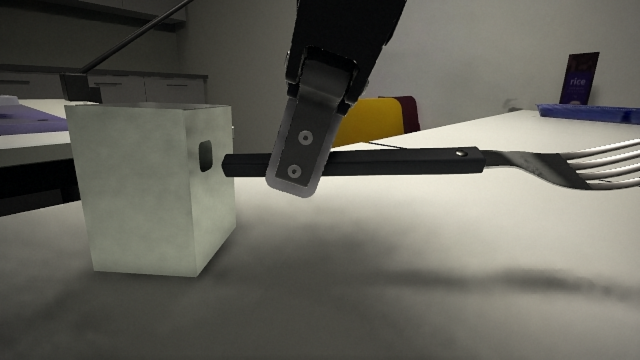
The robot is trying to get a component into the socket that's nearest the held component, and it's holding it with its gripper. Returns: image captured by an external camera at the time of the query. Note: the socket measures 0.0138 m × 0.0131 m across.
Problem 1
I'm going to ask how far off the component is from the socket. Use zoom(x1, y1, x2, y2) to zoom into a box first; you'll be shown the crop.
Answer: zoom(170, 90, 280, 200)
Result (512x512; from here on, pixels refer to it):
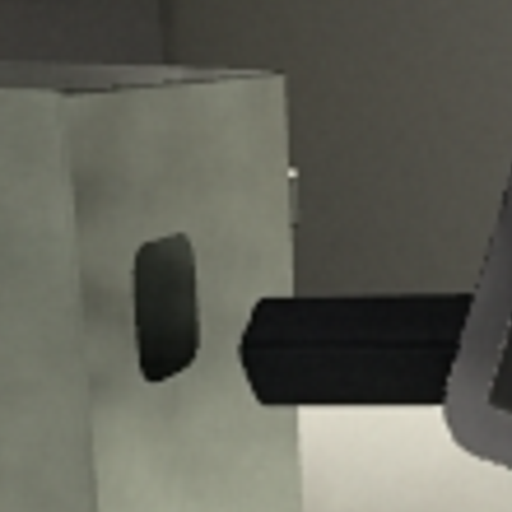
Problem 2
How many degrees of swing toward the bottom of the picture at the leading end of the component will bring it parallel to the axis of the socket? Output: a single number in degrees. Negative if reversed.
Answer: -4
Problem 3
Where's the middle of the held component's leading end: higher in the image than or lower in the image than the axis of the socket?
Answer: Lower
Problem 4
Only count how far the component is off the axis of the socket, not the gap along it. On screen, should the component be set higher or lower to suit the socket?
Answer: higher
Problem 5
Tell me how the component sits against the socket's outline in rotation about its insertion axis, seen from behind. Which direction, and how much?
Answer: Counterclockwise, 29 degrees
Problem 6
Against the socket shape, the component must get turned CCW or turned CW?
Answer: CW
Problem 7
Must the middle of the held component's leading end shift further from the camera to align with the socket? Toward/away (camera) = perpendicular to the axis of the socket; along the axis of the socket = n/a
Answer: No
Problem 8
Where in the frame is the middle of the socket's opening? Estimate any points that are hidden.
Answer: [167, 307]
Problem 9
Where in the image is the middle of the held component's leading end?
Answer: [256, 353]
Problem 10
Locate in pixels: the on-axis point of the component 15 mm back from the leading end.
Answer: [410, 349]
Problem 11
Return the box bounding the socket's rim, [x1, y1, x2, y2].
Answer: [132, 233, 198, 382]
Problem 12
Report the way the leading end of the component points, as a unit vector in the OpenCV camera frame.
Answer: [-1.00, 0.02, 0.05]
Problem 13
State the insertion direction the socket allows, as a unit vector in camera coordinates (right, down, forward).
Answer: [-1.00, -0.05, 0.04]
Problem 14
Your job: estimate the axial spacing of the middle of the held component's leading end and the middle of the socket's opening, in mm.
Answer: 6.4 mm
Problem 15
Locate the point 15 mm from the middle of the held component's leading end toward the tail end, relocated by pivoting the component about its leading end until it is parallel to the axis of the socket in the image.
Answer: [410, 360]
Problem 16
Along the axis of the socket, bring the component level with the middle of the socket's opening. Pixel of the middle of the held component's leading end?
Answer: [190, 350]
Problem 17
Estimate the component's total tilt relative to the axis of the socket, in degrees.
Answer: 4°
